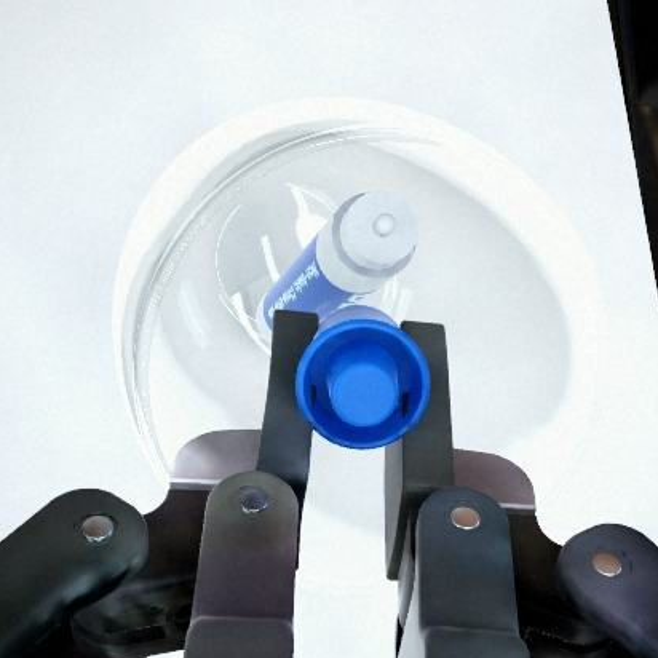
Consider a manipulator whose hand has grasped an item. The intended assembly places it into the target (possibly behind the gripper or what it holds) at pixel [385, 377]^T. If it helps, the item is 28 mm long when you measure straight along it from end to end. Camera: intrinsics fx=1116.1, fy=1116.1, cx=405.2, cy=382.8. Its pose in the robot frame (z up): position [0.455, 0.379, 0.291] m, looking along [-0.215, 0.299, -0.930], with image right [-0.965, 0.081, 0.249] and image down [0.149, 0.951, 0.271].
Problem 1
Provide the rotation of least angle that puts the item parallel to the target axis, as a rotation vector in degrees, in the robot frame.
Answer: [-4, -10, 0]
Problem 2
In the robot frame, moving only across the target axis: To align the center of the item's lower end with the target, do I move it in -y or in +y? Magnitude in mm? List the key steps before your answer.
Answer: Move right ≈ 5.5 mm, along [-1.00, 0.08, 0.00]
Move down in the image ≈ 5.5 mm, along [0.08, 1.00, 0.00]
y: 5.5 × 0.08 + 5.5 × 1.0 = 5.9 mm
Final answer: 5.9 mm +y
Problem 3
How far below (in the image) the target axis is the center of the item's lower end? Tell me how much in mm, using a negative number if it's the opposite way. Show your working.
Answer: Leading end at (358, 352), target at (385, 377)
Gap along the axis ≈ 3.7 mm
Pushed straight in, it lands at (353, 347)
Its miss has a component of 32.1 px up in the image
Scale that way ≈ 5.82 px/mm
Offset = 32.1 / 5.82 = 5.5 mm
Final answer: -5.5
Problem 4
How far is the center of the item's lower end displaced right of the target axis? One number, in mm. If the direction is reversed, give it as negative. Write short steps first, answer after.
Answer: Leading end at (358, 352), target at (385, 377)
Gap along the axis ≈ 3.7 mm
Pushed straight in, it lands at (353, 347)
Its miss has a component of 32.2 px left
Scale that way ≈ 5.9 px/mm
Offset = 32.2 / 5.9 = 5.5 mm
Final answer: -5.5
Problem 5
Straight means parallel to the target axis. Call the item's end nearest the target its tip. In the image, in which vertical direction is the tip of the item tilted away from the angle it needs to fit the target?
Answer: Down
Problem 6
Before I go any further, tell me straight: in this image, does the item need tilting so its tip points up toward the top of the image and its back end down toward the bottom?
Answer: Yes
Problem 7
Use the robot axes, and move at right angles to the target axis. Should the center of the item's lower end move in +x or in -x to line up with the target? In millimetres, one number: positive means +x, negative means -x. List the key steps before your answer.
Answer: Move right ≈ 5.5 mm, along [-1.00, 0.08, 0.00]
Move down in the image ≈ 5.5 mm, along [0.08, 1.00, 0.00]
x: 5.5 × -1.0 + 5.5 × 0.08 = -5.1 mm
Final answer: -5.1
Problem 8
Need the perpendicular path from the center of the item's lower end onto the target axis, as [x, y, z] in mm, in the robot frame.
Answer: [-5.0, 6.0, 0.0]
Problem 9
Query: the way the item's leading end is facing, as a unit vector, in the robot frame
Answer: [-0.17, 0.06, -0.98]
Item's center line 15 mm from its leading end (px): (361, 373)
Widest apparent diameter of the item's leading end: 97 px
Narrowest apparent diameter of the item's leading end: 94 px
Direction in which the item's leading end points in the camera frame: [-0.07, -0.23, 0.97]
